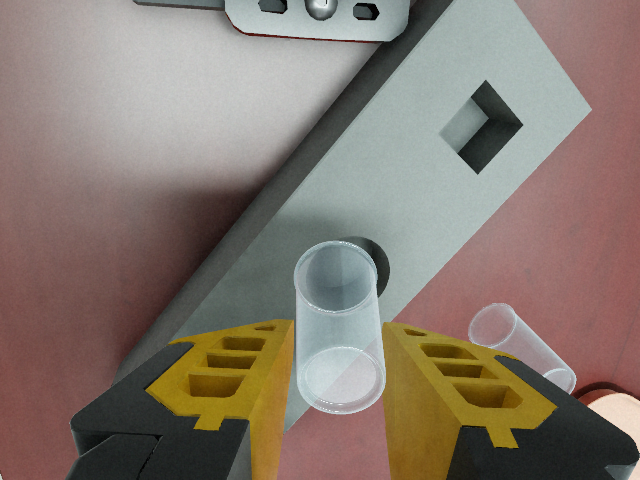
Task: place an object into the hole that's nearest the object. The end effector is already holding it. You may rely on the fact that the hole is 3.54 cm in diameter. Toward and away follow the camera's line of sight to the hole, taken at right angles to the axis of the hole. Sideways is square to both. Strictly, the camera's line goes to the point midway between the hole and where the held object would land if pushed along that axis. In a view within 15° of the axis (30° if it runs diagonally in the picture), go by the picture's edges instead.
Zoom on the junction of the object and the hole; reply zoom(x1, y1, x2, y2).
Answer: zoom(230, 150, 470, 390)
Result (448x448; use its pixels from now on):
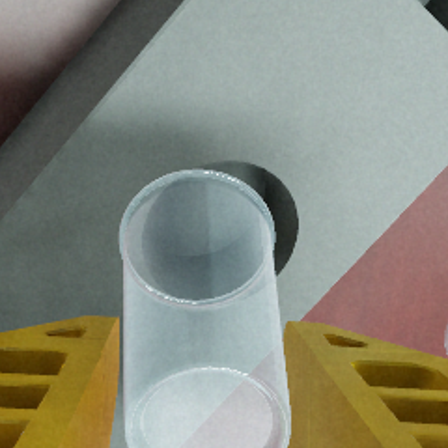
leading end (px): (196, 238)
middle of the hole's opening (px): (221, 236)
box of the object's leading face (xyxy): [119, 168, 274, 303]
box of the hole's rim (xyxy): [141, 161, 298, 305]
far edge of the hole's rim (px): (252, 295)
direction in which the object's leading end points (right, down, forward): [0.01, -0.41, 0.91]
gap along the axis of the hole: 9 mm
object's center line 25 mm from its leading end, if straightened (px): (229, 303)
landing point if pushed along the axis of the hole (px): (187, 220)
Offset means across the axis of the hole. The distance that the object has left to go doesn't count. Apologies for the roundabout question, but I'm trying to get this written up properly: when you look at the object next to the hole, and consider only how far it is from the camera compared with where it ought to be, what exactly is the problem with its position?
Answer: It's too close to the camera
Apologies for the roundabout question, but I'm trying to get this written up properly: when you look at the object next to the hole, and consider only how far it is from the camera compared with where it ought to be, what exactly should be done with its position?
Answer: Move it farther from the camera
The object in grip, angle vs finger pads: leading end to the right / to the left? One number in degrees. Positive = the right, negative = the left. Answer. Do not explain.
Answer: -1.1
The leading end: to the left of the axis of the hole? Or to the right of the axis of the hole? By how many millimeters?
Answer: 5 mm left
